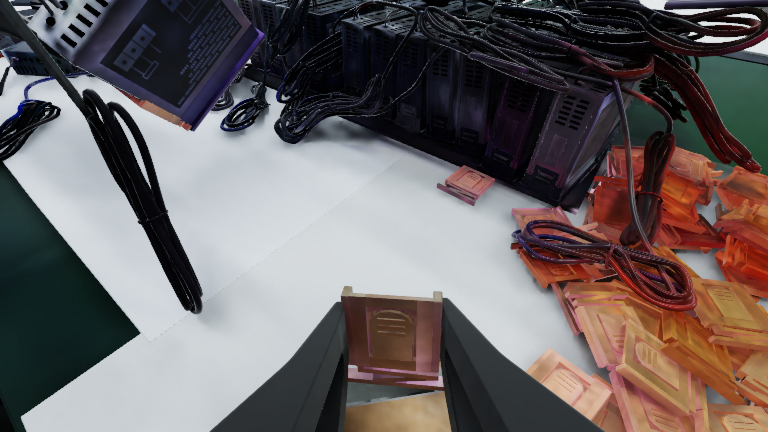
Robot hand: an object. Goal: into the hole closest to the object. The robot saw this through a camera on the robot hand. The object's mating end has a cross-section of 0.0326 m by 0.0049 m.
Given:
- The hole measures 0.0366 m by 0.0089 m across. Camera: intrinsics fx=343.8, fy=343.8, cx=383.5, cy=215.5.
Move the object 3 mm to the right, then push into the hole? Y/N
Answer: No. That move goes the wrong way. Twist the object 16 degrees anticlockwise, as seen from its back end. Shift the object 3 mm to the left. Then slide it straight in.
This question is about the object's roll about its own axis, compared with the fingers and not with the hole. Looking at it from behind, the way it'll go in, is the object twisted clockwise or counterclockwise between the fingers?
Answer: clockwise
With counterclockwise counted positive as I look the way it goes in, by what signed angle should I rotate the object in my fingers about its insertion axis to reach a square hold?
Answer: 8°
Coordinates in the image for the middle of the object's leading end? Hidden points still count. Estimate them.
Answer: (393, 380)
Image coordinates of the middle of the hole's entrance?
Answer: (385, 387)
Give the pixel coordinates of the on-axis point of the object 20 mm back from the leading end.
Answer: (392, 335)
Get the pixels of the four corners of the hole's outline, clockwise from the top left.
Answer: (330, 384), (434, 368), (442, 390), (330, 408)
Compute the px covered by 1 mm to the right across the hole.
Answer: 3.0
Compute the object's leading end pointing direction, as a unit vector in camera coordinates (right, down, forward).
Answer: [0.03, 0.90, 0.44]
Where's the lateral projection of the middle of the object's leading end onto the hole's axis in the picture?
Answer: (385, 380)
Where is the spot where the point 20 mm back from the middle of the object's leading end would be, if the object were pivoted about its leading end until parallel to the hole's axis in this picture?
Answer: (392, 335)
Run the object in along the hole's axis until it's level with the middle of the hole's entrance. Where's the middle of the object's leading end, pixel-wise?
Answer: (394, 387)
